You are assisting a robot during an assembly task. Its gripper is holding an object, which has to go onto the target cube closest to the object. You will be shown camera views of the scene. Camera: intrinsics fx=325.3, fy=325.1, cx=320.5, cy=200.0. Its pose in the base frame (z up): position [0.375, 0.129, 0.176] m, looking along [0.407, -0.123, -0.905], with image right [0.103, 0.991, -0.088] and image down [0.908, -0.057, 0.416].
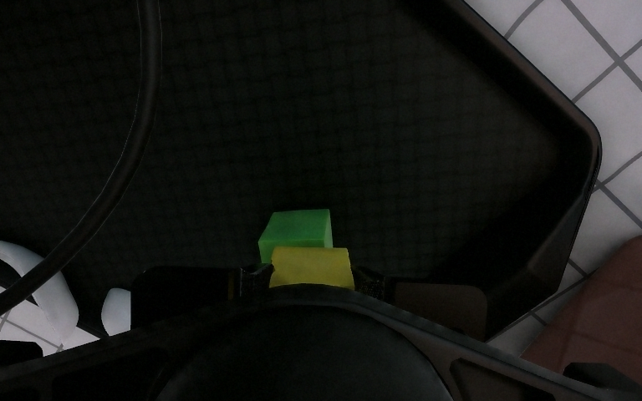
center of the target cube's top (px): (294, 268)
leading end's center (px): (310, 277)
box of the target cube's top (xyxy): [256, 239, 329, 294]
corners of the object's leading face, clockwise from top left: (274, 245), (347, 247), (343, 307), (274, 305)
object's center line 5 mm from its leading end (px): (310, 282)
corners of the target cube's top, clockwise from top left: (256, 242), (323, 239), (329, 293), (267, 294)
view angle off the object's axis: 29.4 deg
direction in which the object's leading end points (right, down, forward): [-0.02, -0.28, 0.96]
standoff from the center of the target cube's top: 9.6 mm

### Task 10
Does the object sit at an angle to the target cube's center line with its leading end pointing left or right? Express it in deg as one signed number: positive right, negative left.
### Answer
-4.3

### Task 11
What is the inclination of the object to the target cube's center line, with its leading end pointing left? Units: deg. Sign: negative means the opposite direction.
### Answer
4.3

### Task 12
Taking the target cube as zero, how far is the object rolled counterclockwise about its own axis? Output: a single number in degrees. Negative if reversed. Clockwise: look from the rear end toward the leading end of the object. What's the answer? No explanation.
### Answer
-7.2

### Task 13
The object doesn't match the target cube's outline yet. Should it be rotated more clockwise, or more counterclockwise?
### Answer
It should be rotated more counterclockwise.

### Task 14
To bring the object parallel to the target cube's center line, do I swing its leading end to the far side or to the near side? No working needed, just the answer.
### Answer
near side

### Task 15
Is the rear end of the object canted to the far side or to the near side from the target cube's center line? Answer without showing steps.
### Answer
near side

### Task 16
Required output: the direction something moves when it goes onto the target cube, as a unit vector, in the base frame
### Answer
[0.00, 0.00, -1.00]

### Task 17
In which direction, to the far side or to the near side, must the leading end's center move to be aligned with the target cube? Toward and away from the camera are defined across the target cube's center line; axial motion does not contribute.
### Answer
far side

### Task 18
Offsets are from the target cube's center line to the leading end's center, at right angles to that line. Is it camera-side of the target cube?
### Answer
Yes.

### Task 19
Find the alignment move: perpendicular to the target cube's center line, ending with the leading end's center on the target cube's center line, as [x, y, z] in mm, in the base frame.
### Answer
[1.6, -10.0, 0.0]

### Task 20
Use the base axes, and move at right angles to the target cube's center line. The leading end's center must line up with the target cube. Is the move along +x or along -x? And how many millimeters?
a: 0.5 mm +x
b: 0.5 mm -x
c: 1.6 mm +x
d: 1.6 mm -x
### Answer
c

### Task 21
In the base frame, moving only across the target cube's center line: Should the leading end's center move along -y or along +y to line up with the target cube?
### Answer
-y
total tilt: 10.6 deg
